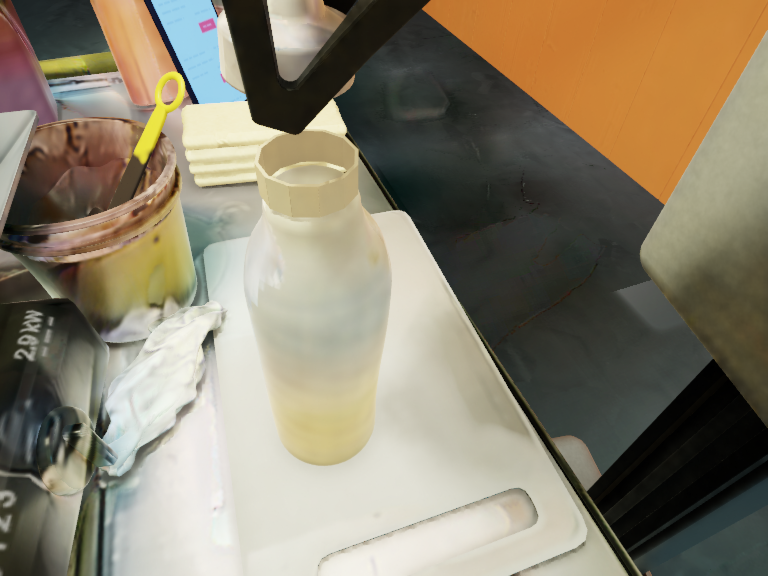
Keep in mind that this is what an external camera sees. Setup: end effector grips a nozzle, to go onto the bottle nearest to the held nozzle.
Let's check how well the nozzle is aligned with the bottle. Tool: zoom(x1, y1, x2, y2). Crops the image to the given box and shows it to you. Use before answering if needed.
zoom(150, 0, 470, 320)
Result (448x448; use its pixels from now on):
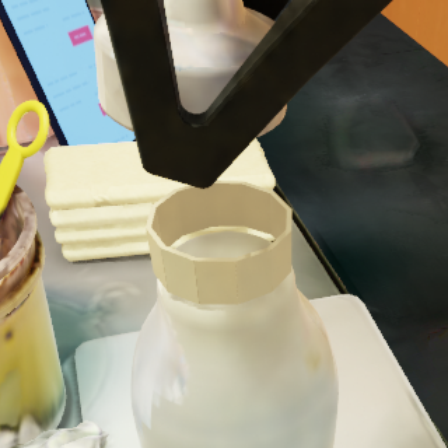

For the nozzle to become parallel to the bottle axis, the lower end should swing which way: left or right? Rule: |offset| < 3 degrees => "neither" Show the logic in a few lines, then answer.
Lower end at (193, 105)
20 mm back along its center line: (193, 12)
If it were straight, that would be at (184, 12)
The difference has a component of 8.9 px right
At about 4.77 px/mm, that's 8.9 / 4.77 = 1.9 mm
Its upper end leans asin(1.9 / 20) = 5° that way, so its lower end points left
Answer: right

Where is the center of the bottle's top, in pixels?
(220, 218)

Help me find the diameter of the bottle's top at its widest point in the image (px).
146

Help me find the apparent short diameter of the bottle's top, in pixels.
81

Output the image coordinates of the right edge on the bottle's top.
(292, 214)

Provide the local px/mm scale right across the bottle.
3.8

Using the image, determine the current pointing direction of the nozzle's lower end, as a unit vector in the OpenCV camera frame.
[-0.13, 0.69, 0.71]

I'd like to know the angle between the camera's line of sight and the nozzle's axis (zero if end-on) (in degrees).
66

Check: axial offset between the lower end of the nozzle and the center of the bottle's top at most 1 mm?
no

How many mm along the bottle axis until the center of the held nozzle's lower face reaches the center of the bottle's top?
30.3 mm

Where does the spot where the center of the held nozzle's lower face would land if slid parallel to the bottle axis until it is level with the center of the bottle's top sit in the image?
(205, 218)
